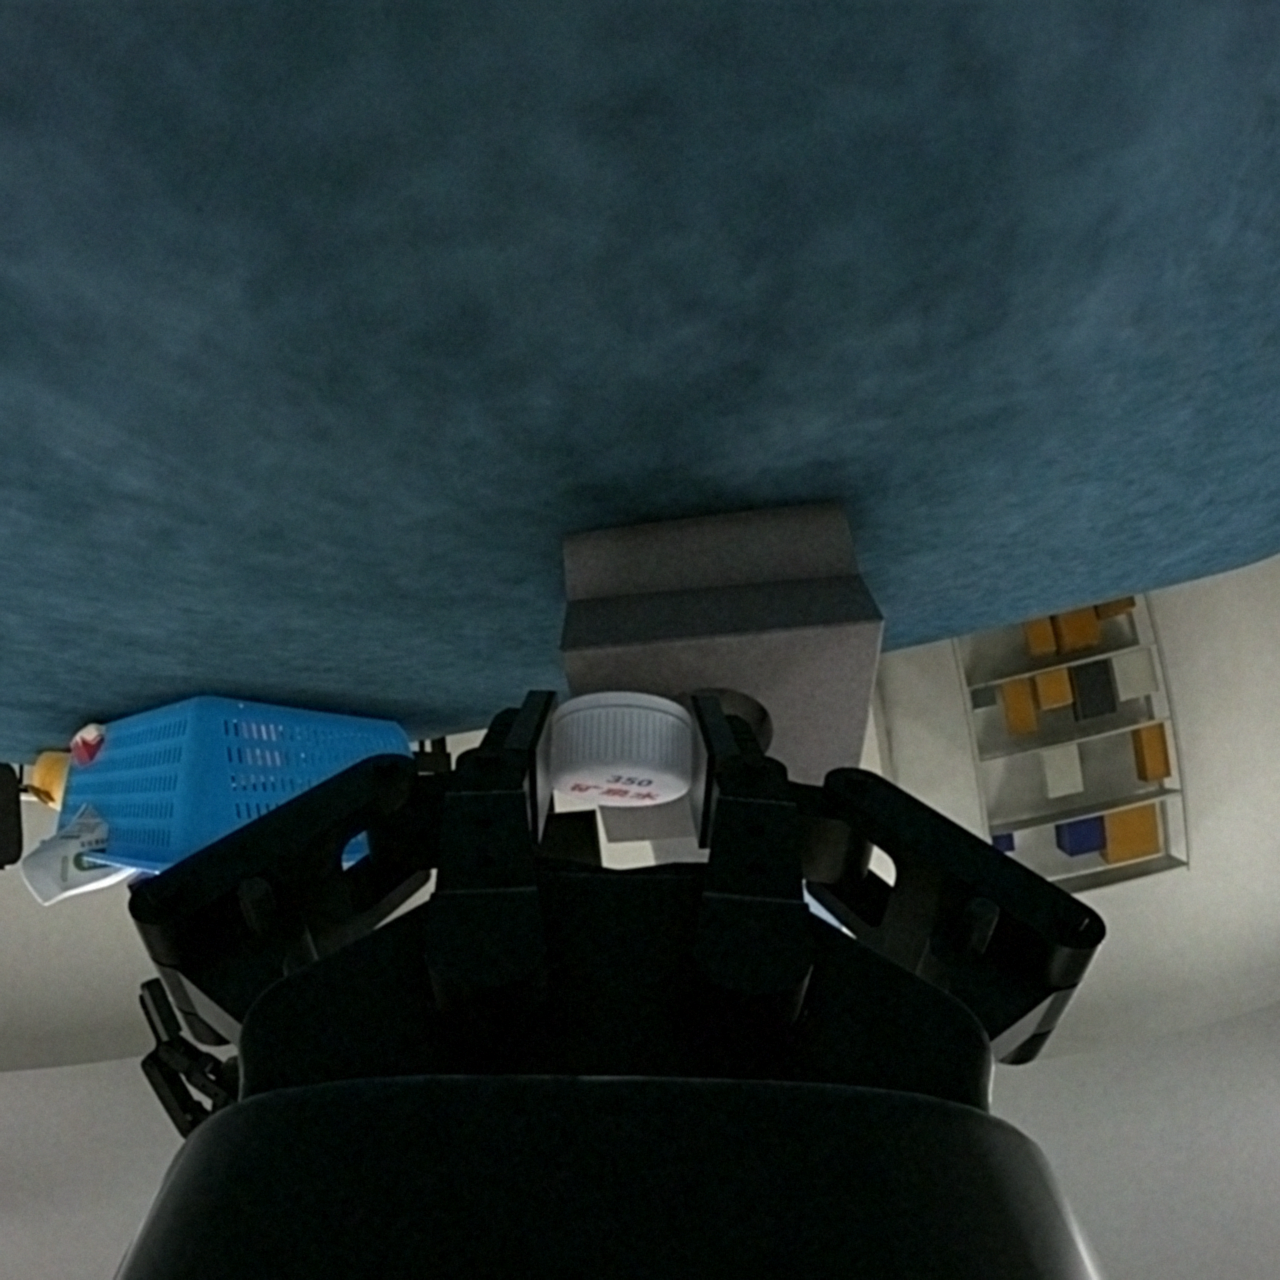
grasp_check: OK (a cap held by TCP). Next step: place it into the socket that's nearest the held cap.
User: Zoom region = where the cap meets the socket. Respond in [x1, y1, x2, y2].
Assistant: [340, 370, 880, 910]
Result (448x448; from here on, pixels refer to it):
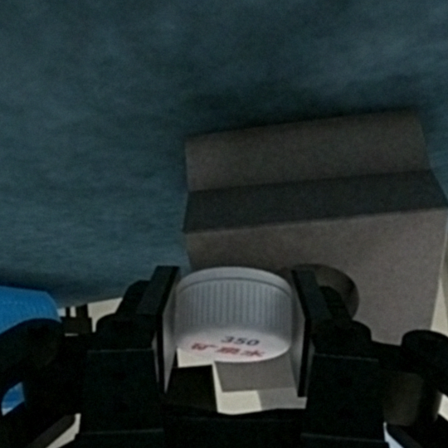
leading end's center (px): (234, 291)
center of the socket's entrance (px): (303, 306)
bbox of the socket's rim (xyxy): [247, 263, 359, 342]
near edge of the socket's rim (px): (303, 263)
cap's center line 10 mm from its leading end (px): (233, 324)
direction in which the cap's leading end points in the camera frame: [0.01, -0.86, 0.51]
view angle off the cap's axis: 67 degrees
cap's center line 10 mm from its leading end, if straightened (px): (233, 316)
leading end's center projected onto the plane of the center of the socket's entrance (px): (234, 256)
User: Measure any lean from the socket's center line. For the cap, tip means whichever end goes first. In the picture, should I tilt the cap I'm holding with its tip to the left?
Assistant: Yes
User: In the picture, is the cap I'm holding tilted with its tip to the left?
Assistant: No
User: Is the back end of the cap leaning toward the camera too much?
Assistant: No
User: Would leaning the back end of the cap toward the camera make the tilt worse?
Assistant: No
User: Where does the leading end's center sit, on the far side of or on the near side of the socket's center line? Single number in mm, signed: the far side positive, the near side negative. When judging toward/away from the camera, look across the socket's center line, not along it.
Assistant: -24
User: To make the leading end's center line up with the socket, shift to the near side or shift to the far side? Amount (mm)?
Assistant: far side, 24 mm
